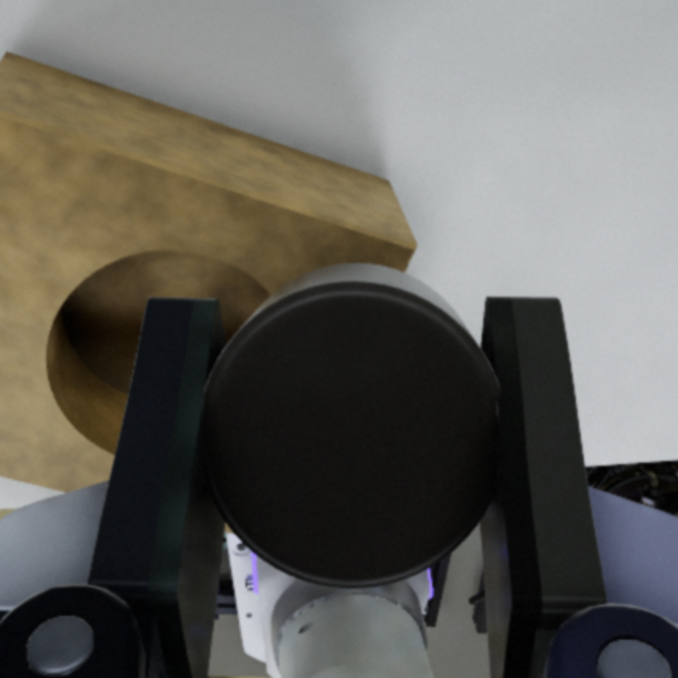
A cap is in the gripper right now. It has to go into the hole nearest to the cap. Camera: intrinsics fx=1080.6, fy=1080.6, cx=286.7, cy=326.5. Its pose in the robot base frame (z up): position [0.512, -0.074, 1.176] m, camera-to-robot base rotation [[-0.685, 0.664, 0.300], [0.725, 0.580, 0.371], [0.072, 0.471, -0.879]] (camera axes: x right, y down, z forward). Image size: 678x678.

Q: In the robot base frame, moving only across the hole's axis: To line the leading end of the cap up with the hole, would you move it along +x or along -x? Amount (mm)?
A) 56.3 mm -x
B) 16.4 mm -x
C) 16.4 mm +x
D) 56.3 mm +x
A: C
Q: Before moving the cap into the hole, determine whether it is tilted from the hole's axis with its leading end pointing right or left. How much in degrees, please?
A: Right, 6°
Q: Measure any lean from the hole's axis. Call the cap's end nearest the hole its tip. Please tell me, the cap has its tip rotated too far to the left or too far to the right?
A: Too far to the right.
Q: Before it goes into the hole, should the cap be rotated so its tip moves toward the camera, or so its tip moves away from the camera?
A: It should be rotated so its tip moves toward the camera.
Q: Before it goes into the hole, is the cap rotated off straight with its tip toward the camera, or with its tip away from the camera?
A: It's rotated with its tip away from the camera.
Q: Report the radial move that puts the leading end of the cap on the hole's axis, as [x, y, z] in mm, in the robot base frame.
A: [16.4, -14.6, 0.0]
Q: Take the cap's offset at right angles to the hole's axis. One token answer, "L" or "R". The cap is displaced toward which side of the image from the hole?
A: R
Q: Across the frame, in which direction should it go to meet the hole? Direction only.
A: left
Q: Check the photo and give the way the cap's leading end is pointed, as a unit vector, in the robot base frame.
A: [0.19, 0.37, -0.91]
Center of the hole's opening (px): [171, 363]
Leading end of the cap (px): [353, 391]
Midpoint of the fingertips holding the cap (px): [355, 355]
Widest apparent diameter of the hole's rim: 247 px
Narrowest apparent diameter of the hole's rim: 216 px
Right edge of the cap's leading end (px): [484, 381]
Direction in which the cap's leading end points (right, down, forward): [0.07, -0.09, 0.99]
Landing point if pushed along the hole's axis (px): [342, 345]
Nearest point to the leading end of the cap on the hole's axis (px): [169, 412]
